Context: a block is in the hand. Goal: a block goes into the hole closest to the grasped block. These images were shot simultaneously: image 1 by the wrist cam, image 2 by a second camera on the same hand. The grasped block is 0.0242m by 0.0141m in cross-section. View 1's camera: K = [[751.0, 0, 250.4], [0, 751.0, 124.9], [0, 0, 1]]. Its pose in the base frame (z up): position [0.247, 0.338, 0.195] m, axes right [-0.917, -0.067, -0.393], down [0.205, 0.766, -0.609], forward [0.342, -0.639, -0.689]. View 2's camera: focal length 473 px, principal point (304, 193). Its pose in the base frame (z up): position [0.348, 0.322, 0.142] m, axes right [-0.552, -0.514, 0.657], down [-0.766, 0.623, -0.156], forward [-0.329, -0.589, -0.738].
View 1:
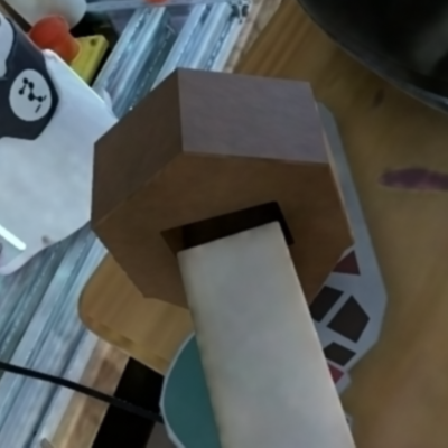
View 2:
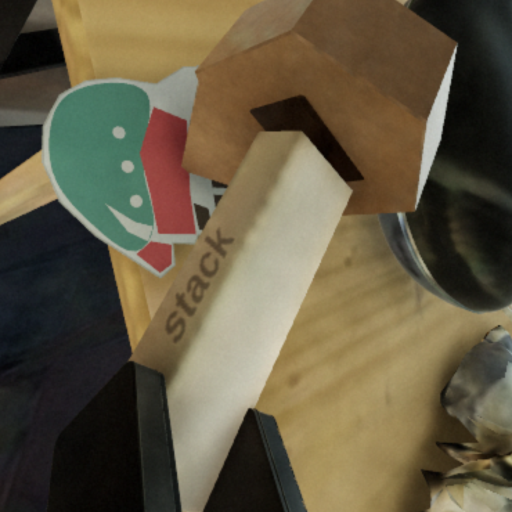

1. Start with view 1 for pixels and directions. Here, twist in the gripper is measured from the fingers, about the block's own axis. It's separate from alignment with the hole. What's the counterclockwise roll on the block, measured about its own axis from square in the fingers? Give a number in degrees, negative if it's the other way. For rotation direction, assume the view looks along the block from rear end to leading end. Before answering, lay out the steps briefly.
Across its leading end, its midline runs from (182, 265) to (281, 233)
Square in the fingers, that would run from (185, 269) to (280, 230)
So it's rolled about 9° clockwise
So: -9

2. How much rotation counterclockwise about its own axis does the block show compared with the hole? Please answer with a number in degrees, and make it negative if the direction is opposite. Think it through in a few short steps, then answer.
Across its leading end, its midline runs from (182, 265) to (281, 233)
Matched to the hole, that would run from (184, 267) to (280, 231)
So it's rolled about 6° clockwise
So: -6

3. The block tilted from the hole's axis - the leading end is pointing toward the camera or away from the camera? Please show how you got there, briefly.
If it were straight, the block would be seen about 55° from end-on
It's seen about 61° from end-on
Its rear end leans 61 - 55 = 6° away from the camera, so its leading end points toward the camera
So: toward

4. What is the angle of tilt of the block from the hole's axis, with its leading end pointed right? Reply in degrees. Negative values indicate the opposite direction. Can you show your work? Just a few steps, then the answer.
Leading end at (232, 249)
30 mm back along its center line: (267, 372)
If it were straight, that would be at (246, 370)
The difference has a component of 21.3 px right
At about 4.84 px/mm, that's 21.3 / 4.84 = 4.4 mm
Its rear end leans asin(4.4 / 30) = 8° that way, so its leading end points left
So: -8

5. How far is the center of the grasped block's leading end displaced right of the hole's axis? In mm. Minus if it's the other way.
0.5

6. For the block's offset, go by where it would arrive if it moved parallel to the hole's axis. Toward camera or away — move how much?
2.1 mm away from the camera.

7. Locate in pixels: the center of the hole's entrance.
(228, 237)

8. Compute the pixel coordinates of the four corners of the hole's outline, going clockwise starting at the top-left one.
(158, 231), (276, 200), (295, 243), (185, 272)

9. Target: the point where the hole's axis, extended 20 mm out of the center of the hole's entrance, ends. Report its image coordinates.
(237, 311)

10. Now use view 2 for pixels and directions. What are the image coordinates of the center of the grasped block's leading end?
(307, 161)

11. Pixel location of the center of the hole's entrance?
(307, 145)

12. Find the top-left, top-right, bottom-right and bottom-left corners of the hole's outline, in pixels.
(248, 110), (303, 94), (365, 179), (311, 186)

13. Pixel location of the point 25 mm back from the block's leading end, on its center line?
(261, 252)

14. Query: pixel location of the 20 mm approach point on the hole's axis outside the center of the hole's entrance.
(272, 207)

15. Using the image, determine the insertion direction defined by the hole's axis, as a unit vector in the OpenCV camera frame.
[0.40, -0.76, 0.51]

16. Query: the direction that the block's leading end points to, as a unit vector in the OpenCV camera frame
[0.42, -0.84, 0.36]

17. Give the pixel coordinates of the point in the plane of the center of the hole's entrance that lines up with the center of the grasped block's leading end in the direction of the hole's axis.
(315, 147)

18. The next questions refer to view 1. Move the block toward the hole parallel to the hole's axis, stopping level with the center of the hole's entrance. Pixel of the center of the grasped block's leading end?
(230, 232)

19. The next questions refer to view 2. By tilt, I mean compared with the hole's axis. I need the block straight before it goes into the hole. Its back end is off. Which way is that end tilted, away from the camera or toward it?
Away from the camera.

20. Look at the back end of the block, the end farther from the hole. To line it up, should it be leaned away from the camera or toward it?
Toward it
